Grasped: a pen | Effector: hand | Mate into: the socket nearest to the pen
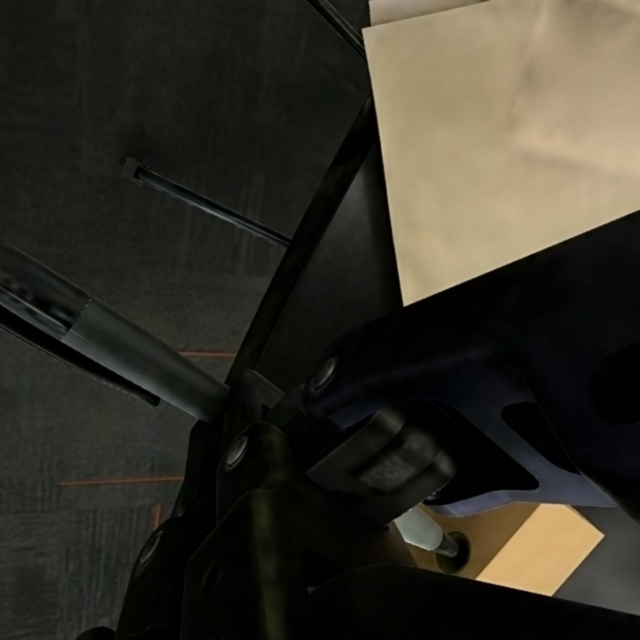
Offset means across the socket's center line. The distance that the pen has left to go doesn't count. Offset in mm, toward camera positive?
1.7 mm
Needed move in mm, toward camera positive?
-1.7 mm
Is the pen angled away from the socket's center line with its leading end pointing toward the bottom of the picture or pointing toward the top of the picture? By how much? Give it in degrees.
2 degrees down
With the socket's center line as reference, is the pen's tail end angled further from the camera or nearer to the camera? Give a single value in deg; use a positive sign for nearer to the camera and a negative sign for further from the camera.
-6
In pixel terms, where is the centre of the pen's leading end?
(453, 549)
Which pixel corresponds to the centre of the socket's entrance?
(453, 552)
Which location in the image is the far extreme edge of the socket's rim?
(440, 544)
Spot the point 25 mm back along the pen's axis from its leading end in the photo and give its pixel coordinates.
(390, 511)
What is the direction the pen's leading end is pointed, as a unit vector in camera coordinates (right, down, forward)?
[0.73, 0.56, 0.39]
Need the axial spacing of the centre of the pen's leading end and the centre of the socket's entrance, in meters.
0.0025
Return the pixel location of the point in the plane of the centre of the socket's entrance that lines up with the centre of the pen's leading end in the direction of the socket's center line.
(458, 552)
